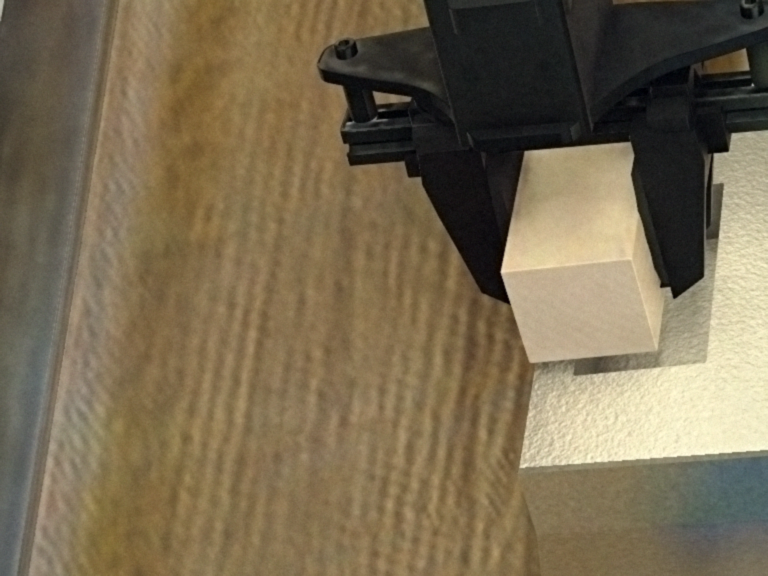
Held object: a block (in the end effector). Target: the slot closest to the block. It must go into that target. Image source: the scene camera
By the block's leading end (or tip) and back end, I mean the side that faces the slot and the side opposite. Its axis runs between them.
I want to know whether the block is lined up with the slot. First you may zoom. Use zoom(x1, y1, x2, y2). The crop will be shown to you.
zoom(388, 100, 768, 480)
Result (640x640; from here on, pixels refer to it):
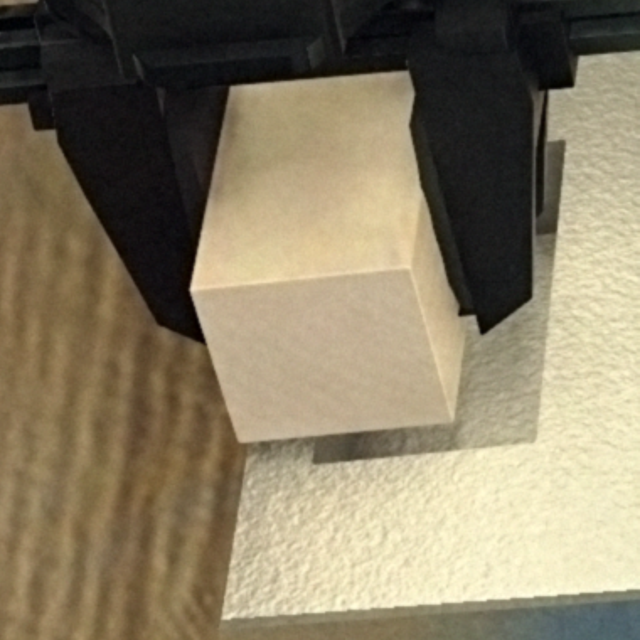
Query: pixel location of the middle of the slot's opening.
[442, 297]
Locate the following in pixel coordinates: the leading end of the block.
[369, 283]
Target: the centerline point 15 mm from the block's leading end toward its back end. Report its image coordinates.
[347, 202]
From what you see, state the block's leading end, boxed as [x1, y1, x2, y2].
[238, 130, 494, 444]
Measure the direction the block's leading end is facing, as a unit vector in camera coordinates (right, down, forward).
[0.25, 0.74, 0.63]
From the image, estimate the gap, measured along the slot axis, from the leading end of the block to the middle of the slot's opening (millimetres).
5.8
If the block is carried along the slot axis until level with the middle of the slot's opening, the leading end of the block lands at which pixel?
[378, 314]
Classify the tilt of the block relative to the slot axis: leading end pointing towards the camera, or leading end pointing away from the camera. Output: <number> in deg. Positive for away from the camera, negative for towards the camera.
0
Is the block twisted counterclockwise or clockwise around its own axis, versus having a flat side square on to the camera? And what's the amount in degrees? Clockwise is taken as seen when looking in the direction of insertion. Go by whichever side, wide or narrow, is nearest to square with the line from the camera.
16° clockwise
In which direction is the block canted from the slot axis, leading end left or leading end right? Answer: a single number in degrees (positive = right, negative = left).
0
